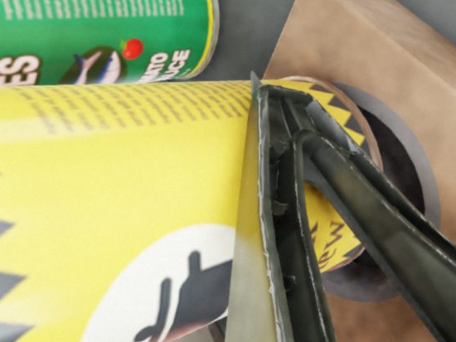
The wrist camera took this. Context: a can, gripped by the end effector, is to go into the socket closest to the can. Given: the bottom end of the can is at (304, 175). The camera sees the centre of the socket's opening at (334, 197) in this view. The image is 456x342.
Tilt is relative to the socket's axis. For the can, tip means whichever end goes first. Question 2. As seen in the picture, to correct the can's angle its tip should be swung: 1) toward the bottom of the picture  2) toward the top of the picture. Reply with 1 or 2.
2
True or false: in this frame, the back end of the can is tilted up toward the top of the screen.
True
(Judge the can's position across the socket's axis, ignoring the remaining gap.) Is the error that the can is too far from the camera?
Yes
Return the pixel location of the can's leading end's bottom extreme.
(337, 267)
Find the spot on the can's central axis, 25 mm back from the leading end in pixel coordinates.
(233, 191)
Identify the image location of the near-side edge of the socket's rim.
(413, 164)
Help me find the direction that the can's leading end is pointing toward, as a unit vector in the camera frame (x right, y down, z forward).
[0.67, -0.16, 0.72]
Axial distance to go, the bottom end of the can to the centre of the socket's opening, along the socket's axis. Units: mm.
4.5 mm
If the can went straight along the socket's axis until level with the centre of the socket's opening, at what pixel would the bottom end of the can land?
(314, 170)
